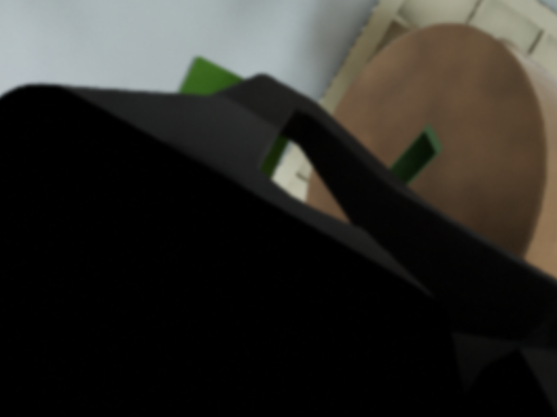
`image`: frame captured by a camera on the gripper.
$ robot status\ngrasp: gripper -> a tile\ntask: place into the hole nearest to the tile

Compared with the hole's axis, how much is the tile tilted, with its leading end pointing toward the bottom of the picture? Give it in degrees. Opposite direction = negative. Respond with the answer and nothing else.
6.6
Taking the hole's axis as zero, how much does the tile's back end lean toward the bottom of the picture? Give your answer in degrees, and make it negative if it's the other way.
-6.6
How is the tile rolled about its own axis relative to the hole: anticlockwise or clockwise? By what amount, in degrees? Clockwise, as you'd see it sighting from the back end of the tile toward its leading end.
anticlockwise, 31.5 degrees
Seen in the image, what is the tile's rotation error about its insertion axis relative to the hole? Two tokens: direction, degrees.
anticlockwise 31.5
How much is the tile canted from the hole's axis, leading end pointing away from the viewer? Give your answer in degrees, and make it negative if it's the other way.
0.9
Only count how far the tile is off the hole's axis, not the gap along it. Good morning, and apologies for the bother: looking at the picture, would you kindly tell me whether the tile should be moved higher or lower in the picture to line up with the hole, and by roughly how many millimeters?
Higher, by 2.6 mm
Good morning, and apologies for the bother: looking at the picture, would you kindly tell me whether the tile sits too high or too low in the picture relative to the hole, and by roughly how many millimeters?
Too low, by 2.6 mm
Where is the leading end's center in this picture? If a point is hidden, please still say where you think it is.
[275, 161]
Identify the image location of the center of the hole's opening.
[393, 181]
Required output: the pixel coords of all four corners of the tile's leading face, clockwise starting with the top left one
[298, 106], [305, 110], [251, 215], [246, 208]
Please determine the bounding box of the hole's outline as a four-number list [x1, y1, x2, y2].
[355, 130, 436, 226]
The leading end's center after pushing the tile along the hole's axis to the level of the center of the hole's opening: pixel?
[389, 191]
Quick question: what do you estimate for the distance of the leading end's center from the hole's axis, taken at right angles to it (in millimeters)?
2.7 mm
